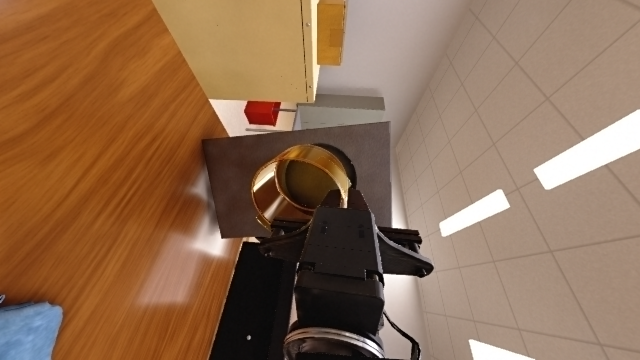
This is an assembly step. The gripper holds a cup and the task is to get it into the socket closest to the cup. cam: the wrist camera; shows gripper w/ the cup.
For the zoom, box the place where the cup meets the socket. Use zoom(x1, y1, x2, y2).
zoom(270, 110, 410, 250)
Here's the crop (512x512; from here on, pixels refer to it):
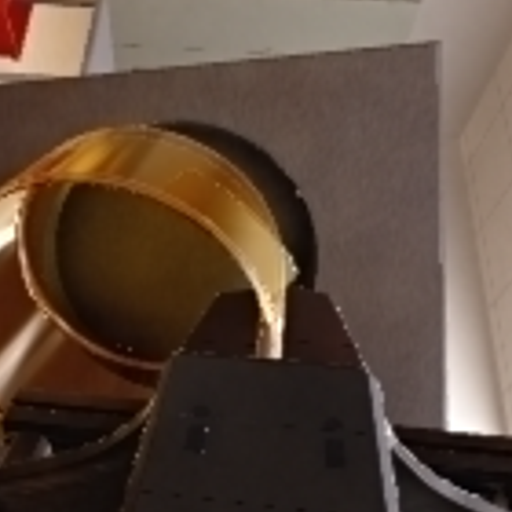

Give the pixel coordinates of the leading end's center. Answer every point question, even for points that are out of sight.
[145, 258]

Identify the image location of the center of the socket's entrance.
[178, 261]

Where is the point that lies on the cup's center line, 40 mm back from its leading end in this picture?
[100, 342]

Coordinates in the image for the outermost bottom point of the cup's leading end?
[158, 366]

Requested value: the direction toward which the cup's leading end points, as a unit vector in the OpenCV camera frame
[0.22, -0.49, 0.85]

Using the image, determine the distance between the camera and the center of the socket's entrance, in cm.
21.4 cm

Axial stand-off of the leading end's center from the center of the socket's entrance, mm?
Can't tell exactly when looking along the axis: roughly 18 to 40 mm. A look from the side would settle it.

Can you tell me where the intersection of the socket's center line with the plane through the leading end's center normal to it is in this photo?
[174, 276]

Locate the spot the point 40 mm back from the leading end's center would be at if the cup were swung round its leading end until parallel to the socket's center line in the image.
[127, 292]

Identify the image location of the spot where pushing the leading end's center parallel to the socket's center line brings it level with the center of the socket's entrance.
[153, 245]

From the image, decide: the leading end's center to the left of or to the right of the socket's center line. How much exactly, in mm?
left, 8.1 mm

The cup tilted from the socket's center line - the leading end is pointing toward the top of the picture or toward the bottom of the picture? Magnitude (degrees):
up, 19°

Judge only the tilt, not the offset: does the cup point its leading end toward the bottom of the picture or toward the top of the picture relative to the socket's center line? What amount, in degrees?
up, 19°

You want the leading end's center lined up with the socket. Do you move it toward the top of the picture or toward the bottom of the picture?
down

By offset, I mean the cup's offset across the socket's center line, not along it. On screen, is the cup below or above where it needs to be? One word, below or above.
above

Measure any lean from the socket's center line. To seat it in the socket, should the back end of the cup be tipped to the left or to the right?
right

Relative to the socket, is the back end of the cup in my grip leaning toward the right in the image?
No
